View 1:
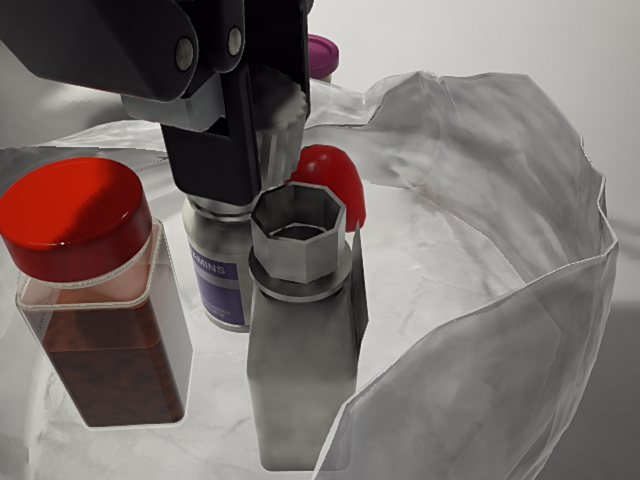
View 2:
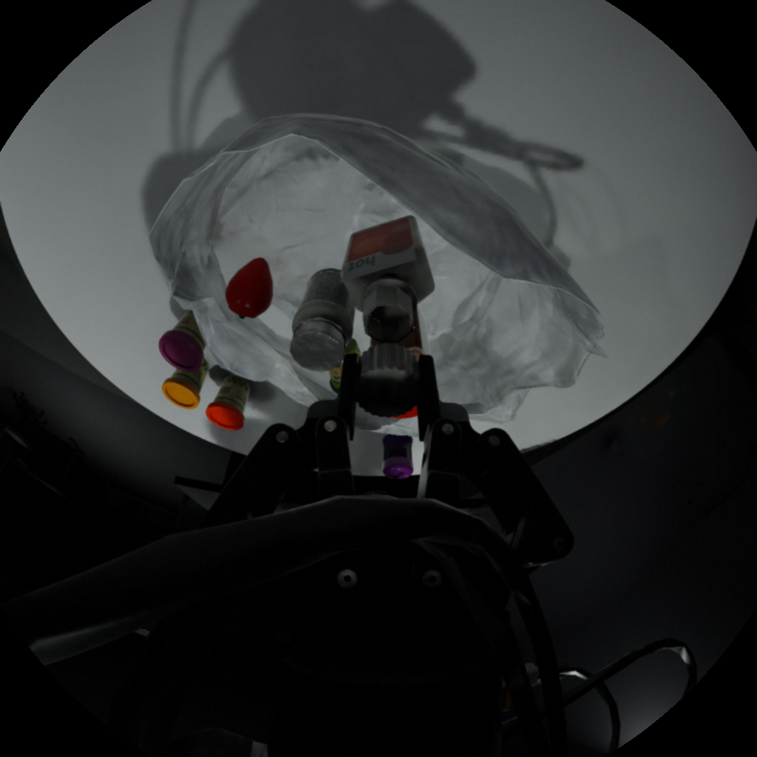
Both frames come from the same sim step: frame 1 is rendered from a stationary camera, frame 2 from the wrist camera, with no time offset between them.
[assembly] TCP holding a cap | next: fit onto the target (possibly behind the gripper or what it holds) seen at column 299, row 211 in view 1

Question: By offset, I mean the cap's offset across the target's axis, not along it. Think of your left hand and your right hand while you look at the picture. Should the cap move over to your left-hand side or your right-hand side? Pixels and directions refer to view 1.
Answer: It should move over to the right-hand side.
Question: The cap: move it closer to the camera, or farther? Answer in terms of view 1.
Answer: Closer
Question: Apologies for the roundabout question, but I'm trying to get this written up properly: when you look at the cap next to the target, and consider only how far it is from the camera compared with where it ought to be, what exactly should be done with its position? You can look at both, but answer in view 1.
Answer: Move it closer to the camera
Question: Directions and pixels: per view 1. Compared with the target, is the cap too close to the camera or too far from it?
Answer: Too far
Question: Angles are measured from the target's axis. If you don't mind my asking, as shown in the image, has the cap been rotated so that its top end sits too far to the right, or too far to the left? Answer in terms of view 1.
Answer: Its top end sits 8.9° too far to the right.
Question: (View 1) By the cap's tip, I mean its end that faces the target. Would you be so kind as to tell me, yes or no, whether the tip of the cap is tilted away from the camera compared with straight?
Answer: Yes
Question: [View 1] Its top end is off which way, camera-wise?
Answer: Toward the camera.
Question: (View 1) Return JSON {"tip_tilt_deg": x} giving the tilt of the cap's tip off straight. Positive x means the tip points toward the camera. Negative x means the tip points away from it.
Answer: {"tip_tilt_deg": -4.3}
